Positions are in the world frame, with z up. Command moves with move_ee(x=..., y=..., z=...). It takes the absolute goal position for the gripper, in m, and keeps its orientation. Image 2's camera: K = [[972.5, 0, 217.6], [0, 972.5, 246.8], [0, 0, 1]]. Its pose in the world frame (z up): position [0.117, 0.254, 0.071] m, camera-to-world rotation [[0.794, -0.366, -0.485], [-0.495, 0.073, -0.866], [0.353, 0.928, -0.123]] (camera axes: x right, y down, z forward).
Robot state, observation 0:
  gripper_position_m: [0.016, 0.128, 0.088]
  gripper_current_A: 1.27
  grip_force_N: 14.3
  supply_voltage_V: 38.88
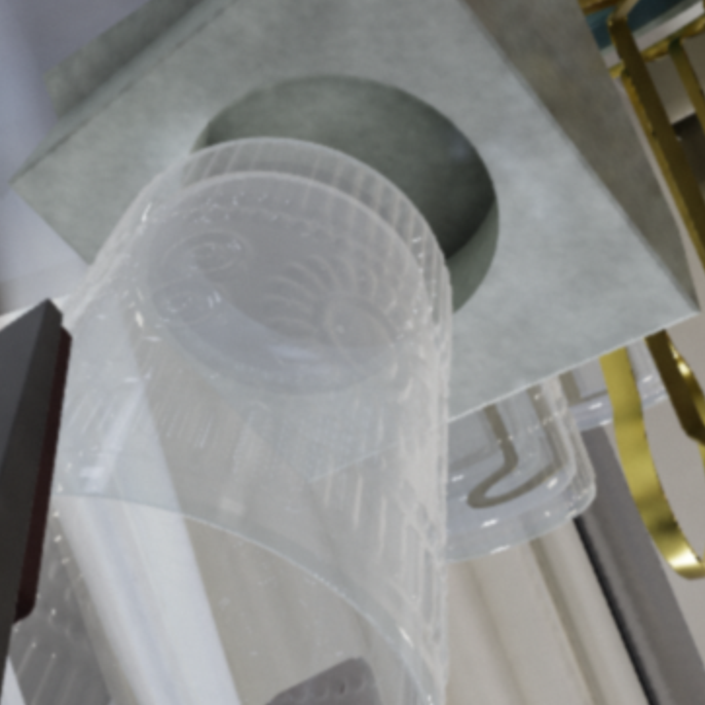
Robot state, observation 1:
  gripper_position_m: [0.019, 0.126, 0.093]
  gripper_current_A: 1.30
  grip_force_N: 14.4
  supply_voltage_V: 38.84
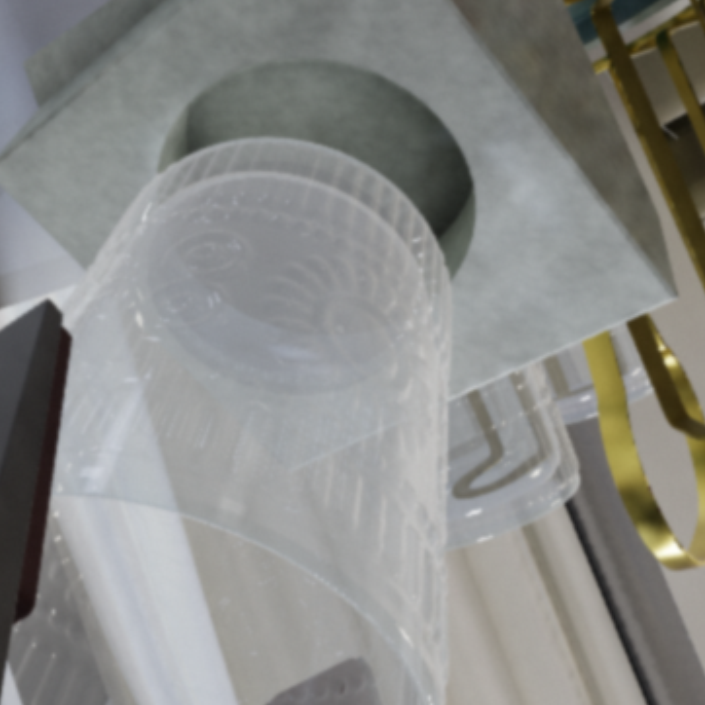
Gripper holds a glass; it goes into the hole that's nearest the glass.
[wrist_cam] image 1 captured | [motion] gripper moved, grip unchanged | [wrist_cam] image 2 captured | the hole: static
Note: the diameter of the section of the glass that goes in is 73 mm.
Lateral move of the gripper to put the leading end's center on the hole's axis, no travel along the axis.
move_ee(x=0.023, y=0.127, z=0.091)
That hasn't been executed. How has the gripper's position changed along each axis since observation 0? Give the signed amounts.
[0.003, -0.002, 0.005]
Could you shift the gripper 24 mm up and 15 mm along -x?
move_ee(x=0.004, y=0.126, z=0.117)
